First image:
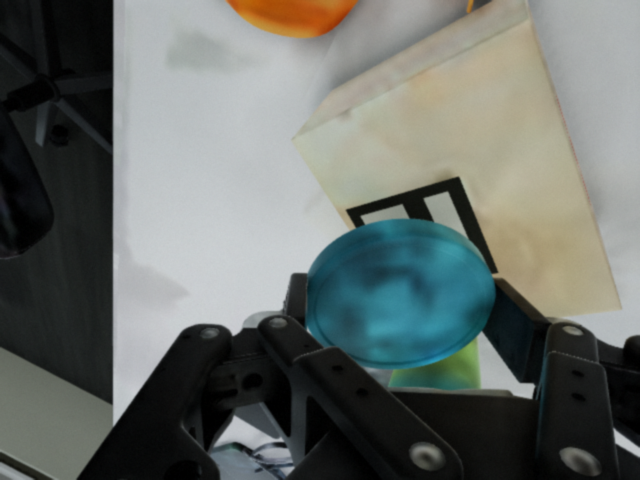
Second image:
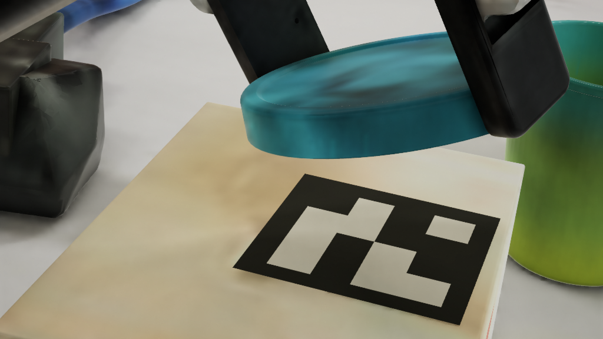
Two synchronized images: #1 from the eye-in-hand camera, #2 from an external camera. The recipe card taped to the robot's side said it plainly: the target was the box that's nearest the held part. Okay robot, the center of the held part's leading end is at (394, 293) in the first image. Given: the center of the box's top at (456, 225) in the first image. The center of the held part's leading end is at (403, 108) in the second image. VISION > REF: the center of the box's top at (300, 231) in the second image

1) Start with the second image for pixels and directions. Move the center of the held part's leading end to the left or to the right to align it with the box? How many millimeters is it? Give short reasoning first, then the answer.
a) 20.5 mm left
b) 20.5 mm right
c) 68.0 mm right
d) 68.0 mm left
Leading end at (403, 108), box at (300, 231)
Gap along the axis ≈ 38.3 mm
Pushed straight on, it lands at (382, 253)
Its miss has a component of 84.0 px to the right
Scale that way ≈ 4.1 px/mm
Offset = 84.0 / 4.1 = 20.5 mm
Final answer: a

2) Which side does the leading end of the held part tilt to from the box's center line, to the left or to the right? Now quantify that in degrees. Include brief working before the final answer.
Leading end at (403, 108)
10 mm back along its center line: (396, 66)
If it were straight, that would be at (408, 68)
The difference has a component of 12.3 px to the left
At about 4.48 px/mm, that's 12.3 / 4.48 = 2.7 mm
Its tail end leans asin(2.7 / 10) = 16° that way, so its leading end points to the right
Final answer: 16 degrees right

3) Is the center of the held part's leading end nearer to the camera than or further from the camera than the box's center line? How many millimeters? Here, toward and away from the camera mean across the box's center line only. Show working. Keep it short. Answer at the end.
The second image: leading end at (403, 108), box at (300, 231)
The first image: leading end at (394, 293), box at (456, 225)
Let g be the gap along the axis, d the offset away from the second image's camera, and s the offset to the right in the second image
s ≈ 20.5 mm
In the second image it looks 30.1 mm out along the axis: 0.87 g + 0.49 d - 0.02 s = 30.1
In the first image it looks -19.7 mm across the axis (right is positive): 0.62 d - 0.79 s = -19.7
Solving: g = 38.3 mm, d = -5.7 mm
Final answer: 5.7 mm nearer

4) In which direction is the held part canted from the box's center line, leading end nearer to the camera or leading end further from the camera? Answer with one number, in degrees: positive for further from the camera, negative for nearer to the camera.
-9

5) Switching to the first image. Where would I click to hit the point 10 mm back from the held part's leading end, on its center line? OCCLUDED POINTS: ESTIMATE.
(398, 312)

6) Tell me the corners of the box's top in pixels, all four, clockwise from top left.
(288, 139), (529, 16), (624, 311), (417, 336)

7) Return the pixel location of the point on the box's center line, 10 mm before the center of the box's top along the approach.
(454, 240)

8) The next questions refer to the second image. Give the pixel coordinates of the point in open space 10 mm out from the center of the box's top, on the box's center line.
(304, 196)

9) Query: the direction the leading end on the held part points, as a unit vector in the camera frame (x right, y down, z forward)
[0.18, 0.94, 0.28]

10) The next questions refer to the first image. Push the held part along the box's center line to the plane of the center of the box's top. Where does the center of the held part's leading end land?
(410, 234)

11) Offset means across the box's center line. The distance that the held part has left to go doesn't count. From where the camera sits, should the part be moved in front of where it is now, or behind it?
in front

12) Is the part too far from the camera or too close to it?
Too far from the camera, by 9.7 mm.
